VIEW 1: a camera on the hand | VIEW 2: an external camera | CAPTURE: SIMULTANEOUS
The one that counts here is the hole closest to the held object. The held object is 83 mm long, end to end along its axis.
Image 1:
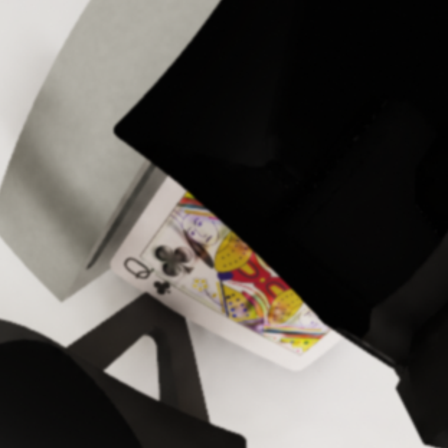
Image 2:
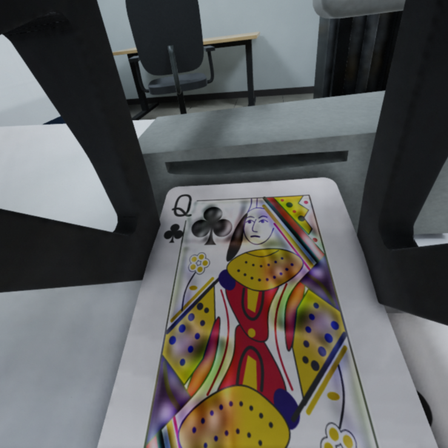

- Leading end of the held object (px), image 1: (148, 204)
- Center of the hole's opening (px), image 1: (135, 193)
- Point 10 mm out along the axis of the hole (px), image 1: (163, 216)
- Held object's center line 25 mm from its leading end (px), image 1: (219, 251)
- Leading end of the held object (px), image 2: (246, 182)
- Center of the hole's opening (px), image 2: (252, 164)
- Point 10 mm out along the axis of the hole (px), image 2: (254, 181)
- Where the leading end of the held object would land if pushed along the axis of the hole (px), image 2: (246, 176)
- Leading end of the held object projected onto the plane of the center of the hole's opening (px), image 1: (139, 197)

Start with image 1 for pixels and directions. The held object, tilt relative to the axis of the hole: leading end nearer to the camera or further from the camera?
Nearer

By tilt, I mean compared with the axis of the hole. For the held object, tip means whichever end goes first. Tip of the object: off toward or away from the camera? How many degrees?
Toward, 13°

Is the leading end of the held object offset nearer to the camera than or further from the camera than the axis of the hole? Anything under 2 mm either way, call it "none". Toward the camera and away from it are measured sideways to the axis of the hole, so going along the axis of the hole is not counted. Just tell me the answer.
Further

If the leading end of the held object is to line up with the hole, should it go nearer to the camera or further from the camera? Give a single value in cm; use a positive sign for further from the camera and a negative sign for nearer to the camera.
-0.54

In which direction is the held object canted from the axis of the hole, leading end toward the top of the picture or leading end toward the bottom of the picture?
Down

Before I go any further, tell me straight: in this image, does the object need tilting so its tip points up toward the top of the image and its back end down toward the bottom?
Yes
